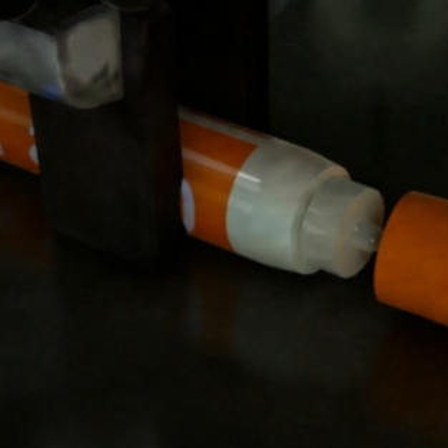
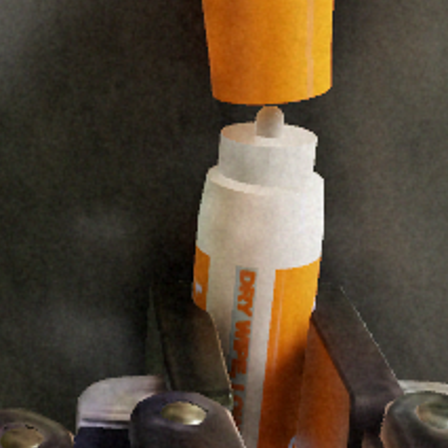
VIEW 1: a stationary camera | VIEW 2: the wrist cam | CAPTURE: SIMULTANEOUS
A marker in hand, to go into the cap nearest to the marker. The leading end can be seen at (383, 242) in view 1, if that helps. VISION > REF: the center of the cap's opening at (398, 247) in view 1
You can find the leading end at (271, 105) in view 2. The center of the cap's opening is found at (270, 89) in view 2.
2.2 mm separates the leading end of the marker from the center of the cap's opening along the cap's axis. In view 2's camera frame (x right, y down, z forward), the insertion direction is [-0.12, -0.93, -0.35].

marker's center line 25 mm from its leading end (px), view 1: (235, 188)
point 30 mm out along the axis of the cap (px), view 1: (205, 191)
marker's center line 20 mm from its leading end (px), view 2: (257, 245)
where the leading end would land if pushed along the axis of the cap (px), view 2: (270, 89)
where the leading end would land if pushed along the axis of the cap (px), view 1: (398, 247)
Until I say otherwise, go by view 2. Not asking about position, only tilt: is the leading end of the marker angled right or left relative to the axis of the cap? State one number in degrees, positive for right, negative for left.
7.6
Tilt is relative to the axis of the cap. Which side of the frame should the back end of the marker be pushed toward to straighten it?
Right
